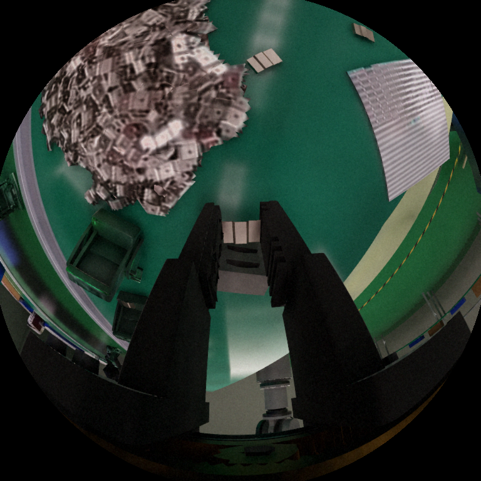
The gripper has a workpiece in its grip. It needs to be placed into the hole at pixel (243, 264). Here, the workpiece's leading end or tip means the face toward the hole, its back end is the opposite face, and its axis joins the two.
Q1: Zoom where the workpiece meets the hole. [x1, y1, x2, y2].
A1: [170, 190, 280, 300]
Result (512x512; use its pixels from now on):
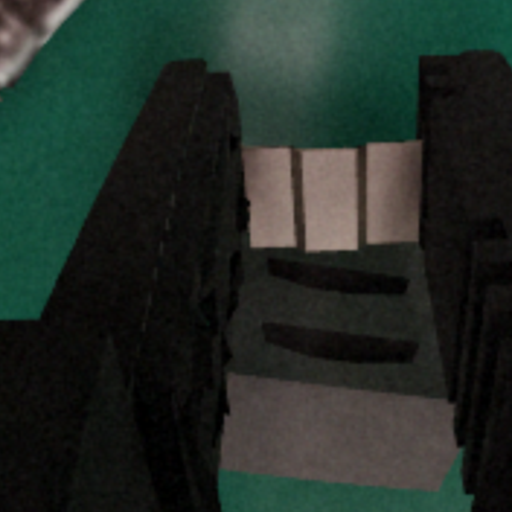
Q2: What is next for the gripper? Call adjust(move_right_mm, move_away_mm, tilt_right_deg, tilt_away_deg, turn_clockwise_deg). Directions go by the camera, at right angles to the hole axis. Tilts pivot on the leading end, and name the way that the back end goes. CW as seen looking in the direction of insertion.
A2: adjust(3.3, 7.0, 14, -1, 0)
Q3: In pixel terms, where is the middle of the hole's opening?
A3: (342, 346)
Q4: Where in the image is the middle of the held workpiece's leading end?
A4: (339, 241)
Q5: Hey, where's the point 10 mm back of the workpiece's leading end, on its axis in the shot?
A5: (337, 144)
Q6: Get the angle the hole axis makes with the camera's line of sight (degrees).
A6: 46°
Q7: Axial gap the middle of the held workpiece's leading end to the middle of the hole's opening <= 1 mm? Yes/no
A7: no
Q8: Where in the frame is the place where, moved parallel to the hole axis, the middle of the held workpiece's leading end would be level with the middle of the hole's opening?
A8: (301, 381)
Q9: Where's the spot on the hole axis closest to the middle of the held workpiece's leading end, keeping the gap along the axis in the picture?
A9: (384, 210)
